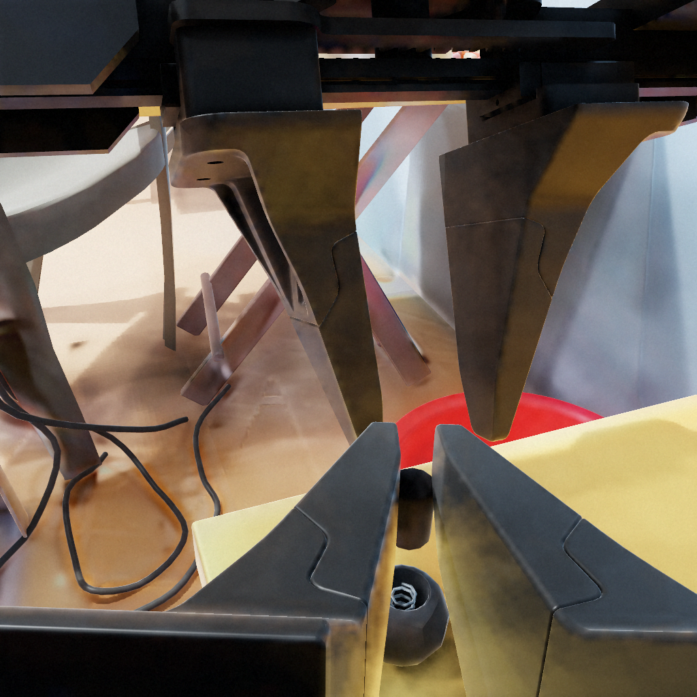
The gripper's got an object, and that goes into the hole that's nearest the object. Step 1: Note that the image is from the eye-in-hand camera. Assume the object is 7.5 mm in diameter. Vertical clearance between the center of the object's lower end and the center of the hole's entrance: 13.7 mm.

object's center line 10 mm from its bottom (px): (412, 493)
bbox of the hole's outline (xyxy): [379, 568, 428, 609]
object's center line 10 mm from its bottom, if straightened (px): (412, 491)
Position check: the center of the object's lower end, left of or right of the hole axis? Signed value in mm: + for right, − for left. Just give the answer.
-0.3
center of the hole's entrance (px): (404, 588)
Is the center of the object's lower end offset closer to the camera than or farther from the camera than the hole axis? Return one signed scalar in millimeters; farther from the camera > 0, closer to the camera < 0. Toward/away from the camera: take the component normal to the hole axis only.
0.4
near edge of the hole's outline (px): (402, 609)
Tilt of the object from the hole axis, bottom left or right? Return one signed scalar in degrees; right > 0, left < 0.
0
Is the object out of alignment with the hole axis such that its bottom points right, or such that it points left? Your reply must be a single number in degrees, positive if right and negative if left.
0
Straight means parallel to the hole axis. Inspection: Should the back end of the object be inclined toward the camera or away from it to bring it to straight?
The back end should be inclined 4° away from the camera.
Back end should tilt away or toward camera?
away
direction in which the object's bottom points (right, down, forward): [-0.01, 0.82, 0.57]
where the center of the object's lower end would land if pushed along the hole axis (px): (402, 586)
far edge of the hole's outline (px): (406, 568)
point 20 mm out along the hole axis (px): (412, 509)
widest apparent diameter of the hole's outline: 49 px
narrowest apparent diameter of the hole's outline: 40 px
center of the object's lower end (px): (408, 533)
